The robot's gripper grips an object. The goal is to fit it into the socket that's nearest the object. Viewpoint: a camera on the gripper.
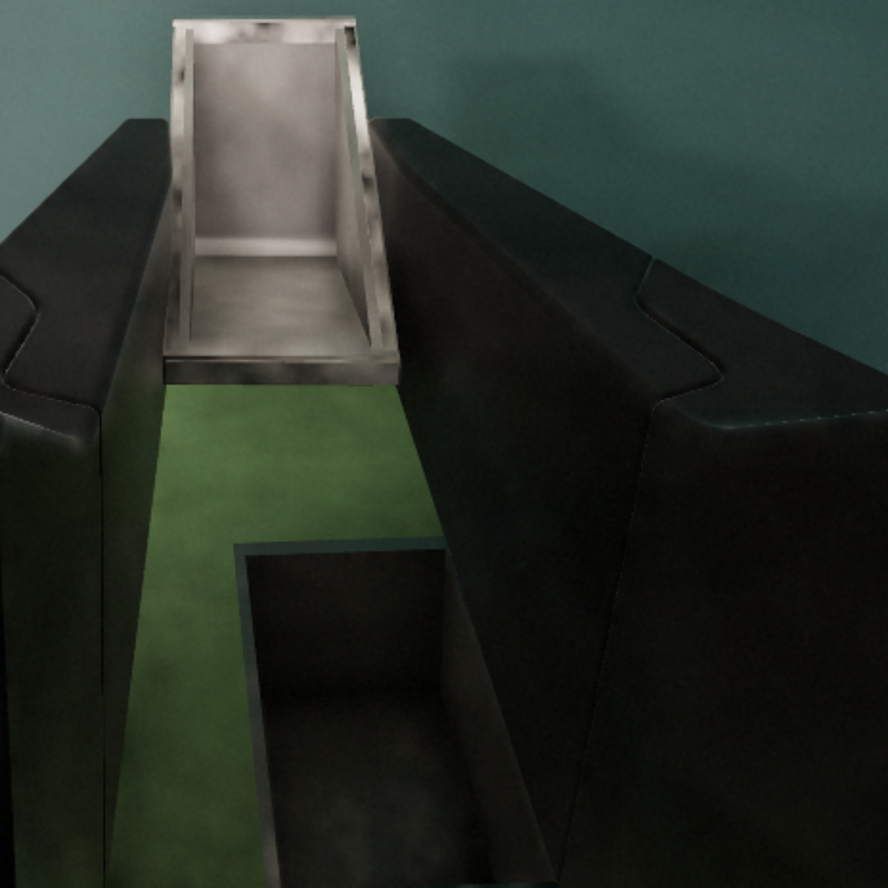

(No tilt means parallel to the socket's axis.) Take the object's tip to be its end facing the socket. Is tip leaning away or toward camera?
toward
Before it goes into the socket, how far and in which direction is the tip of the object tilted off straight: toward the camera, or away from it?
12° toward the camera
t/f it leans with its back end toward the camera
false
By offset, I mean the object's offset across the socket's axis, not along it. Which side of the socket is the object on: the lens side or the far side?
the far side
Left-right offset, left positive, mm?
9.3 mm
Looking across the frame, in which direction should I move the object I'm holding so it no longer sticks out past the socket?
To the right.
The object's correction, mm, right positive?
9.3 mm
